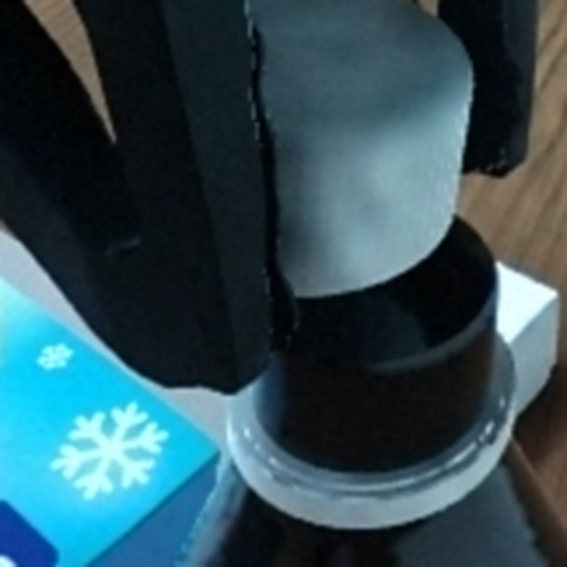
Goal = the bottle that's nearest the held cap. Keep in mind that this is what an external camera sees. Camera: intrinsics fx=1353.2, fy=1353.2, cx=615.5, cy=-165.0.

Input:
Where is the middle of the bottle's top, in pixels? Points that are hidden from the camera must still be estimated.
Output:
[375, 271]
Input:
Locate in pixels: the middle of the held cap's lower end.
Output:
[295, 188]
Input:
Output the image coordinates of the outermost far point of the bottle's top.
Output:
[372, 191]
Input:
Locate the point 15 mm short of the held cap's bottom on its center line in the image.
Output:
[312, 52]
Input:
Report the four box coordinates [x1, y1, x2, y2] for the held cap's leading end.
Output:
[126, 99, 453, 298]
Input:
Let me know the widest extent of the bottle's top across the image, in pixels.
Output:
254 px
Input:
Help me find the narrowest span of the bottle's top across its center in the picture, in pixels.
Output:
172 px
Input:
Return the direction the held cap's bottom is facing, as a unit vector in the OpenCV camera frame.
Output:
[-0.19, 0.92, 0.35]
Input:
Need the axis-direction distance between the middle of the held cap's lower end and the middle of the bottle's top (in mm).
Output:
12 mm
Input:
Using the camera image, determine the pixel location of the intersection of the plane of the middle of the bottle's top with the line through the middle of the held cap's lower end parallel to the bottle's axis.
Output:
[296, 286]
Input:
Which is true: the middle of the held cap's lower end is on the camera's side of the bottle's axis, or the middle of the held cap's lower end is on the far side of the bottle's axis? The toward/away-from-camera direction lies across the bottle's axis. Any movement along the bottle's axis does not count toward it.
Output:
Camera's side
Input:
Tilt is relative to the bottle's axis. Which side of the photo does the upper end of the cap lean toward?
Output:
The right.
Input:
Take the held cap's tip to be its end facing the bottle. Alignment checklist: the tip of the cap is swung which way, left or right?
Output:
left
